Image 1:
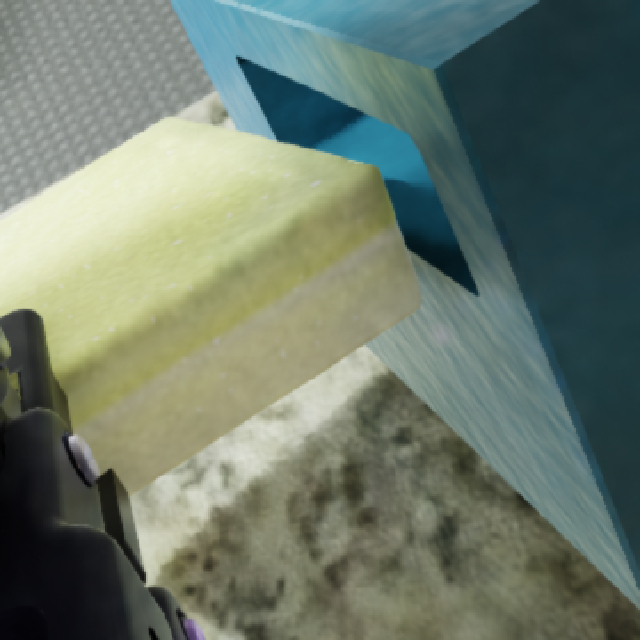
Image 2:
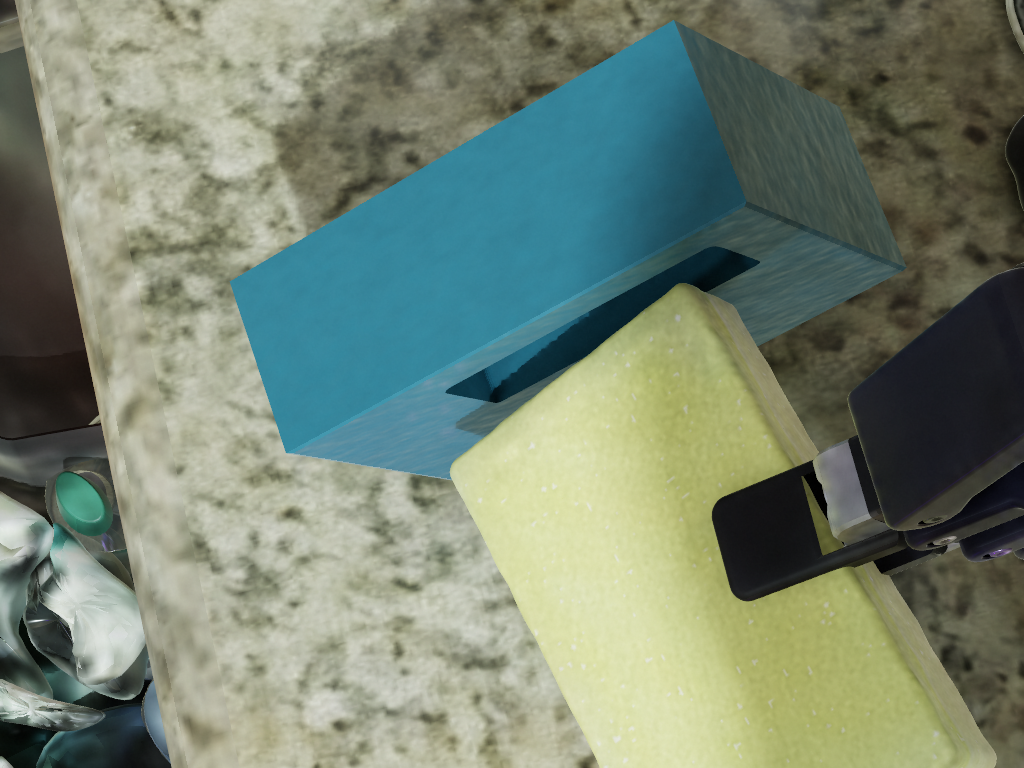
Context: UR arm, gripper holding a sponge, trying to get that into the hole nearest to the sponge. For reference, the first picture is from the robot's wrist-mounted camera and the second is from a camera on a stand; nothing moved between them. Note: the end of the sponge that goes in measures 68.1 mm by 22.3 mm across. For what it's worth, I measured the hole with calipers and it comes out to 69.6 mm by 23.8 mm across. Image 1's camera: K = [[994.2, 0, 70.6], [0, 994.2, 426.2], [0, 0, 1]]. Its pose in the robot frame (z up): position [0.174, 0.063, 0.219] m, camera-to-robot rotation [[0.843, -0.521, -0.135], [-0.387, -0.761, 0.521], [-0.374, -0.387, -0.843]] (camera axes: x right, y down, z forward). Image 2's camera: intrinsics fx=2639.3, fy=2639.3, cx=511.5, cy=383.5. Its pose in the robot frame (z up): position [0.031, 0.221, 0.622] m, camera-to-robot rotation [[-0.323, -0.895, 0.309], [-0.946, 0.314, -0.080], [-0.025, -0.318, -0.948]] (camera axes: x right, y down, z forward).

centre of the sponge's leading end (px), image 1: [283, 190]
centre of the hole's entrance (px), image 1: [336, 154]
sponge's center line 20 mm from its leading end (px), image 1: [178, 256]
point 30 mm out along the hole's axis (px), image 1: [161, 265]
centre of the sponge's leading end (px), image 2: [585, 380]
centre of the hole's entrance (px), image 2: [600, 327]
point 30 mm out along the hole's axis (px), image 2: [648, 455]
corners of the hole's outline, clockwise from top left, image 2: [440, 391], [713, 243], [762, 262], [497, 404]
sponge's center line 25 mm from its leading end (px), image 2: [637, 474]
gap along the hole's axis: 7.4 mm
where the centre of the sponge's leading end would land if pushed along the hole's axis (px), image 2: [574, 349]
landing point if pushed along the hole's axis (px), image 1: [324, 164]

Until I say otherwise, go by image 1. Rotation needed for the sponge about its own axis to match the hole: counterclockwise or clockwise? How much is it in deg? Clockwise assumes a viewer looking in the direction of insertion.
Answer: 1° counterclockwise

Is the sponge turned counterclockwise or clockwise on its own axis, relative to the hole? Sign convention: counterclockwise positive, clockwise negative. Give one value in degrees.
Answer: -1

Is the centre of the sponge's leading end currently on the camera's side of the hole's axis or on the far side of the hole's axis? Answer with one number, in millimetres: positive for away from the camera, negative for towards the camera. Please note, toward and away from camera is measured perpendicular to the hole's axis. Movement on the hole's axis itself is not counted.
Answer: 10.3

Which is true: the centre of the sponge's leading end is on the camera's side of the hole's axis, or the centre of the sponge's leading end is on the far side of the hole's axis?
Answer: far side

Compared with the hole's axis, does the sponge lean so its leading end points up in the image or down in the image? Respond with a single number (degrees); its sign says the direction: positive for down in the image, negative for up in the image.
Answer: 0

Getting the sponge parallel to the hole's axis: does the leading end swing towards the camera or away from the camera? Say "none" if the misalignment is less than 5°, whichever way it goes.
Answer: towards

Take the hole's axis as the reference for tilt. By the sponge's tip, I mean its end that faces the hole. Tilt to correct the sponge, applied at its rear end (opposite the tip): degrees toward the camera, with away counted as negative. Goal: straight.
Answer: -11°
